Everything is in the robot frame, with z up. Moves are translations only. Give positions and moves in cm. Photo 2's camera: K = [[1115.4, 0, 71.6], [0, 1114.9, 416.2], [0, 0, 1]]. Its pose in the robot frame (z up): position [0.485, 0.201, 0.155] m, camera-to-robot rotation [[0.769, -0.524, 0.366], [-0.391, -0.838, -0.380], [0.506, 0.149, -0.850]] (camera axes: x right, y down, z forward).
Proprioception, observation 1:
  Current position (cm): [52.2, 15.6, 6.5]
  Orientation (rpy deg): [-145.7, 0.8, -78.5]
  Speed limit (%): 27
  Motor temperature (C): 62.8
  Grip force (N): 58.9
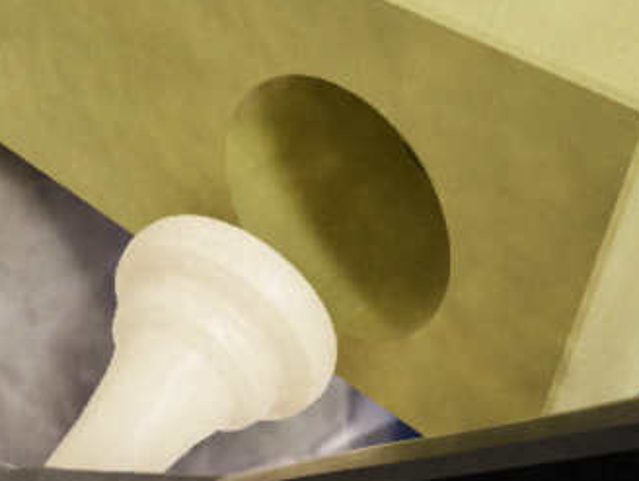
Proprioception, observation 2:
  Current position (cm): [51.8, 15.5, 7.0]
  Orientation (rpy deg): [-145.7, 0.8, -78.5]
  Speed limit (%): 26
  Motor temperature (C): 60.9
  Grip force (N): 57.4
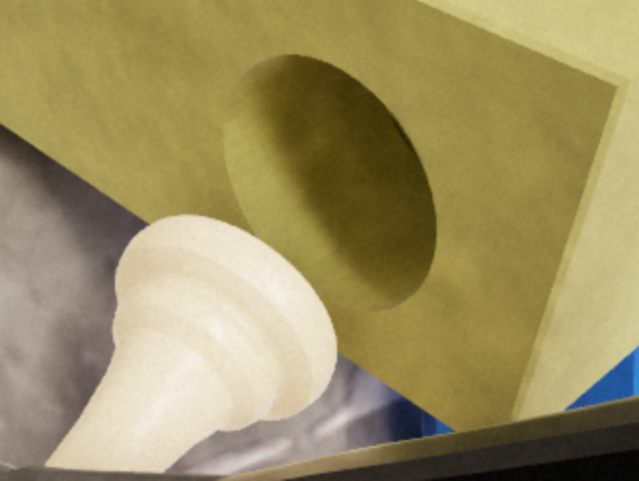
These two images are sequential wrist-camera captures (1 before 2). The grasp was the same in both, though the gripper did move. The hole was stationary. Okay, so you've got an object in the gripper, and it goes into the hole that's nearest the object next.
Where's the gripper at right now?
[51.8, 15.5, 7.0]

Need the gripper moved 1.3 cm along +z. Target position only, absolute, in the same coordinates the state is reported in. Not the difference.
[51.8, 15.5, 8.3]

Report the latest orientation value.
[-145.7, 0.8, -78.5]
